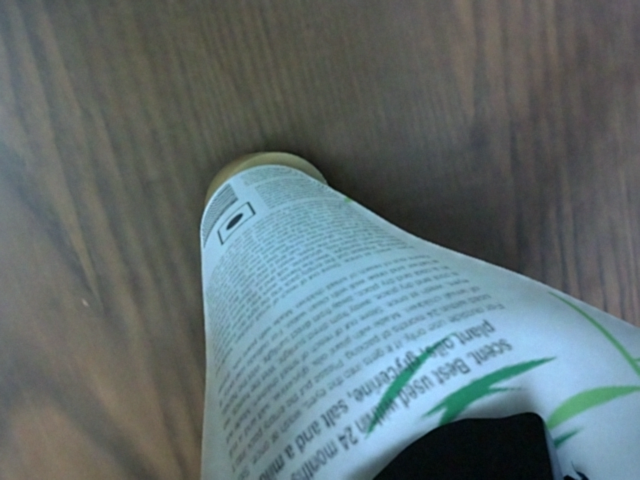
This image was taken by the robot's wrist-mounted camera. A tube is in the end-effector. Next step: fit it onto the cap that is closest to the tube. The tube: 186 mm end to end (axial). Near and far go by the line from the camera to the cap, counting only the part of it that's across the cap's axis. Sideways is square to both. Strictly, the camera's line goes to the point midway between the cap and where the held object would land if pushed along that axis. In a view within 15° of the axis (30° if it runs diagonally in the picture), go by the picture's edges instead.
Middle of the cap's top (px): [277, 215]
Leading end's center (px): [269, 231]
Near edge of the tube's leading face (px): [206, 205]
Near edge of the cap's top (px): [219, 191]
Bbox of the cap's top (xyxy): [215, 152, 334, 275]
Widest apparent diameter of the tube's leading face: 135 px
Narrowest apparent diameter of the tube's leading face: 128 px
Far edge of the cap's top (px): [330, 236]
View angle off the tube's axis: 17°
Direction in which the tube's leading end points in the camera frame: [-0.23, -0.26, 0.94]
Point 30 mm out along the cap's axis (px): [304, 224]
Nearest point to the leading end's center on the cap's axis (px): [286, 218]
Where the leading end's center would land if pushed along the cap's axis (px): [261, 227]
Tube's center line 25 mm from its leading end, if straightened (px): [292, 242]
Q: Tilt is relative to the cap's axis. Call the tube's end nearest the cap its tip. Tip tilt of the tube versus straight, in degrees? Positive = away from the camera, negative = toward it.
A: +5°
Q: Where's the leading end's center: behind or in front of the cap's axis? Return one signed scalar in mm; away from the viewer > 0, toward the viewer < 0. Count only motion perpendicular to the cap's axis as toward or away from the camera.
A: -4
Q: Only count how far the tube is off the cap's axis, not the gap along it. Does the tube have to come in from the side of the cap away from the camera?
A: No
